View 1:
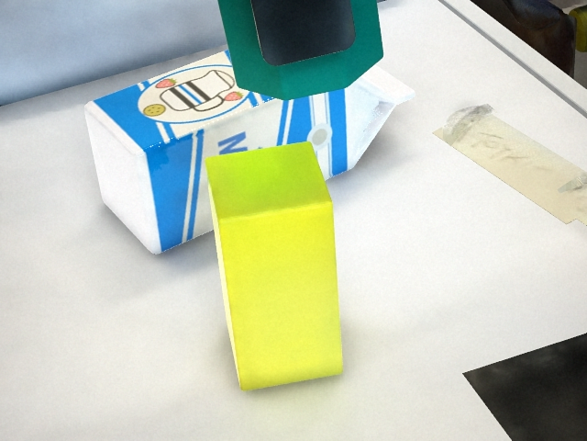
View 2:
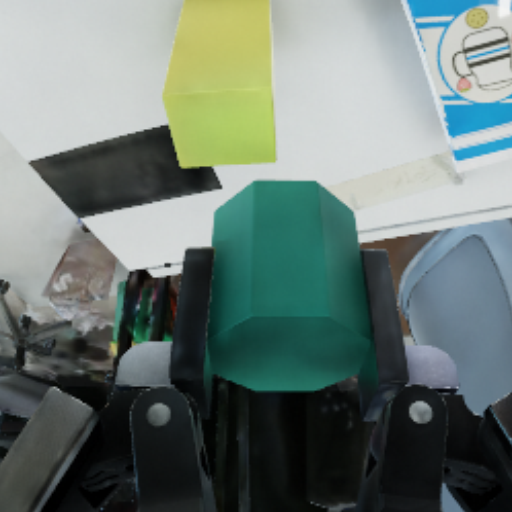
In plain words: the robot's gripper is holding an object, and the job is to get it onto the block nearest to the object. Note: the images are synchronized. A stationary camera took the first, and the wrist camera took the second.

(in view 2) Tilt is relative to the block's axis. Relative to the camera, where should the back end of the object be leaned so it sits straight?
Away from the camera
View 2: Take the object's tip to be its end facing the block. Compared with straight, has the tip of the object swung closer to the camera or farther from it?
farther
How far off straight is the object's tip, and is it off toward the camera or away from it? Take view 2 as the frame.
5°, away from the camera
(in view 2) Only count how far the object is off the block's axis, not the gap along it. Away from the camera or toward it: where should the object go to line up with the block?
Toward it
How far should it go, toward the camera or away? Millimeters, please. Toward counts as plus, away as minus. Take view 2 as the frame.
+13.9 mm
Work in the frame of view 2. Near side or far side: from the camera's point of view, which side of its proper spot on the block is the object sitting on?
Far side
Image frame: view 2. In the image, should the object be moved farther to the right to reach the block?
No
